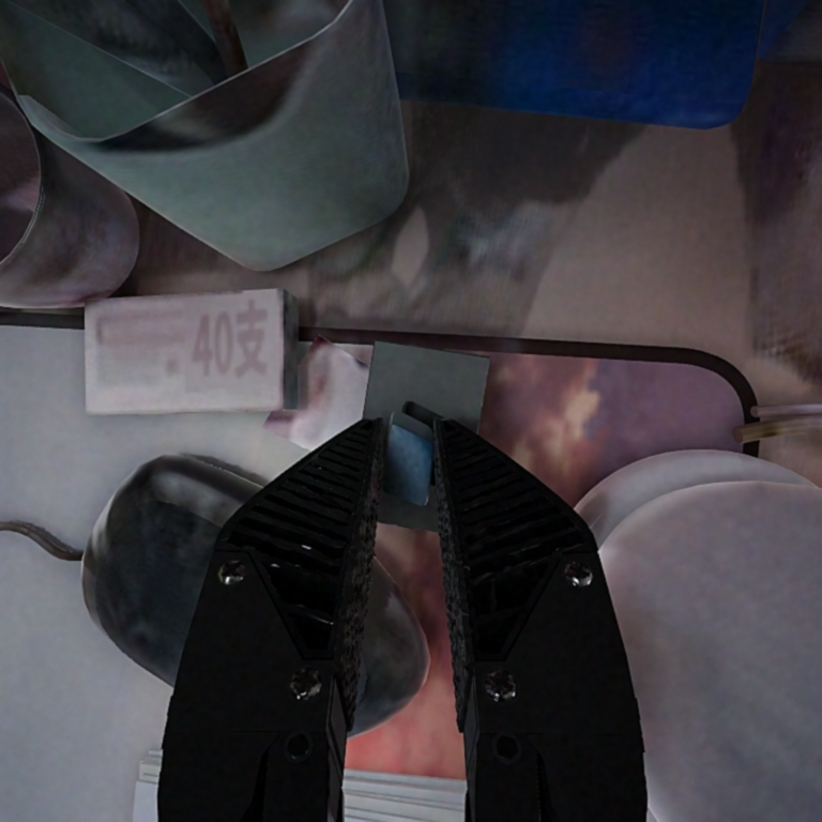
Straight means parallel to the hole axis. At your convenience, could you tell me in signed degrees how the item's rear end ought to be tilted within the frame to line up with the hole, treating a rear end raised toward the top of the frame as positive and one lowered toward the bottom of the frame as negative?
+12.8°
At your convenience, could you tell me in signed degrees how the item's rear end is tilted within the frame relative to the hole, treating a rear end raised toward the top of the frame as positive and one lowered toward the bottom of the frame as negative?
-12.8°
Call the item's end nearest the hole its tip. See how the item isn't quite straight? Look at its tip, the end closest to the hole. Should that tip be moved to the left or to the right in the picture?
Right
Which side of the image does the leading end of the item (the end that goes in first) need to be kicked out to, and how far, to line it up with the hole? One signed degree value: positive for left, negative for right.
-4.6°
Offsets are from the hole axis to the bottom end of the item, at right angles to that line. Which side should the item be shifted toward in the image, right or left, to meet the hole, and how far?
Right, 3.8 mm
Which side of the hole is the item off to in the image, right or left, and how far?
Left, 3.8 mm
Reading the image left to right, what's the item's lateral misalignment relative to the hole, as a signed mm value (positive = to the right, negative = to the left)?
-3.8 mm
